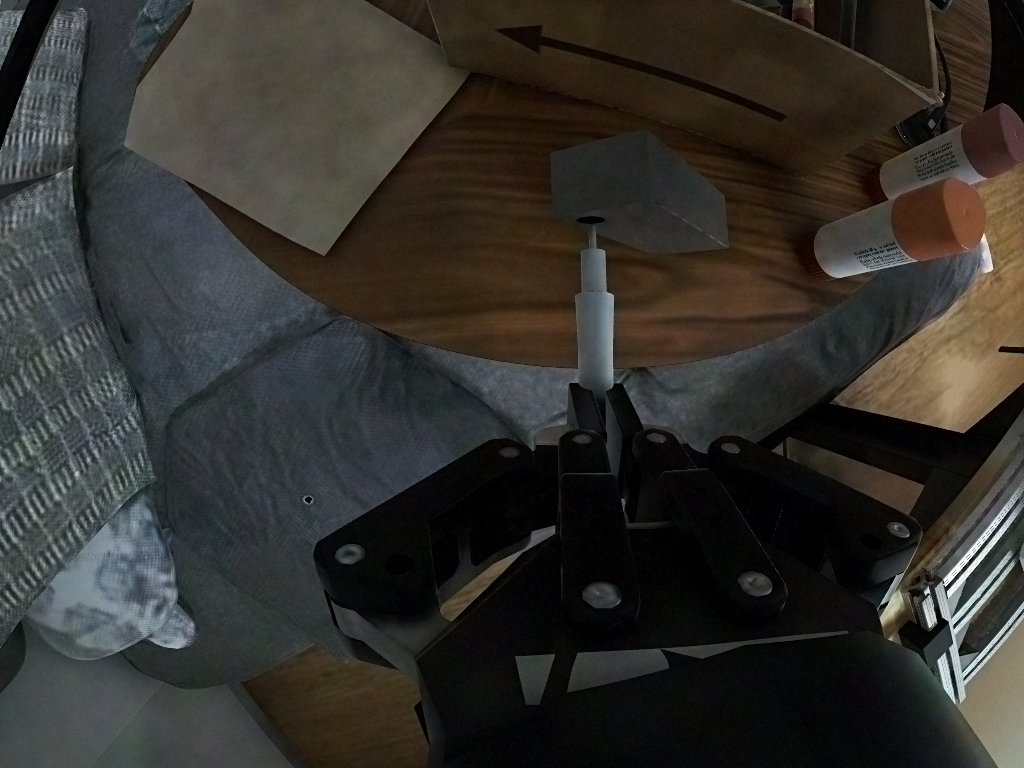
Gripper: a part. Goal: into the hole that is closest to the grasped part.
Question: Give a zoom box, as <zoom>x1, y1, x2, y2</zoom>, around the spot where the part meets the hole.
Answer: <zoom>530, 190, 650, 310</zoom>
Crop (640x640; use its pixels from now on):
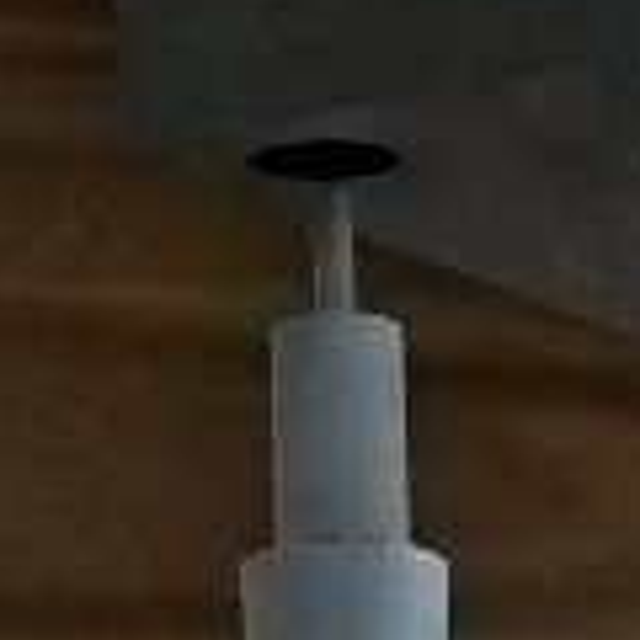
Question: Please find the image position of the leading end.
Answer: [330, 183]
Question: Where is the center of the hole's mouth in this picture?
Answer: [323, 160]
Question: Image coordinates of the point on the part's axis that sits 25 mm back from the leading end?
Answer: [342, 560]
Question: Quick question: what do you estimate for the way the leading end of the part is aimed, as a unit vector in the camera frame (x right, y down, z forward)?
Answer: [0.00, -1.00, 0.05]
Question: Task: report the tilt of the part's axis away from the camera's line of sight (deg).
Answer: 69.8°
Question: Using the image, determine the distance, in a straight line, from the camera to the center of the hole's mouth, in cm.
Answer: 17.9 cm
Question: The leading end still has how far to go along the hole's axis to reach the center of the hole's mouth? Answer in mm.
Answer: 1 mm
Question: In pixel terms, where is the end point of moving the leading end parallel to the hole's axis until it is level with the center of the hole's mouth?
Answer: [330, 167]
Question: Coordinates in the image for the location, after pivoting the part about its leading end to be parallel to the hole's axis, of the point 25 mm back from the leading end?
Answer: [342, 567]
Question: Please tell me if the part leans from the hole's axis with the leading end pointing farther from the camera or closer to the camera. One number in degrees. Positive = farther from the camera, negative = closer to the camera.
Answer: 5.8
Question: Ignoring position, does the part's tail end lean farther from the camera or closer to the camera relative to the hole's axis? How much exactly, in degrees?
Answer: Closer, 5.8°
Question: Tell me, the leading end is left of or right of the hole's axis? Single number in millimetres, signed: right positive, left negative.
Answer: 0
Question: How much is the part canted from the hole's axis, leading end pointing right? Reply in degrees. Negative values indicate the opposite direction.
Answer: -0.1
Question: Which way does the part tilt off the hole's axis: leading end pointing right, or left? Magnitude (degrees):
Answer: Left, 0.1°
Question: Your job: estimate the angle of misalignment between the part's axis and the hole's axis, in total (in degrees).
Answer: 5.8°
